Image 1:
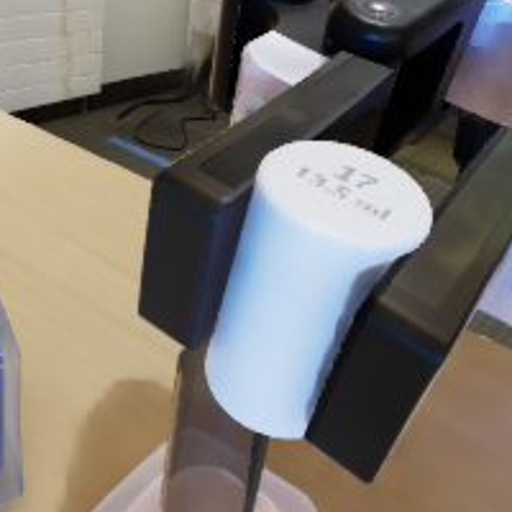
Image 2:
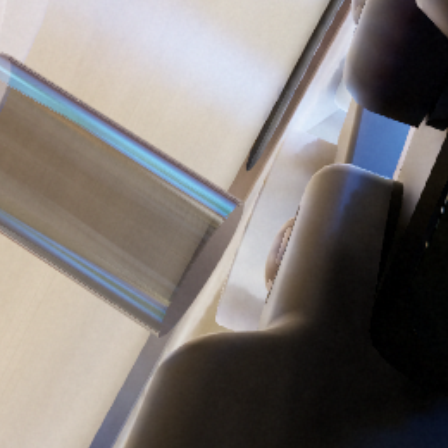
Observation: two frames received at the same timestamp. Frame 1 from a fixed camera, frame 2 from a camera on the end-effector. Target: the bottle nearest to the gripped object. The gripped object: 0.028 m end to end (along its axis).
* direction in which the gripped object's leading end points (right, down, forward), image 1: [-0.19, 0.76, 0.62]
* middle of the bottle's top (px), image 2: (203, 269)
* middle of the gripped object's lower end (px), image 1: (277, 375)
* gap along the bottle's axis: 2.0 mm
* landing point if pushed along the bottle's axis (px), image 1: (274, 388)
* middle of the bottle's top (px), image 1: (231, 365)
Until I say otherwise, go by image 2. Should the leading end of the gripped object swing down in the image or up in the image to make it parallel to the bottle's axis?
up
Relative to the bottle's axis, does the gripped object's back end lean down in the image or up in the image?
up
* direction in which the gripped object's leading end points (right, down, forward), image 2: [-0.93, -0.35, 0.13]
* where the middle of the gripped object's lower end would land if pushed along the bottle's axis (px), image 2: (234, 211)
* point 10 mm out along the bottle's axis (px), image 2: (303, 334)
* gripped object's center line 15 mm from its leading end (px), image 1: (311, 283)
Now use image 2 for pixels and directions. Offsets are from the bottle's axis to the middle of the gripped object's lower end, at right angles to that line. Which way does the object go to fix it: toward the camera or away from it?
Away from the camera, 2.8 mm.
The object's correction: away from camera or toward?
Away from the camera.
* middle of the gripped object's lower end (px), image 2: (254, 224)
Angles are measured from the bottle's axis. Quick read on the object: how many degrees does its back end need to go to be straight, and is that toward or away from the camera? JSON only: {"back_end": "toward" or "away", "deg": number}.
{"back_end": "toward", "deg": 2}
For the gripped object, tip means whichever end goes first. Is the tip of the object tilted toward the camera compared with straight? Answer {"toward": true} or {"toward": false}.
{"toward": true}
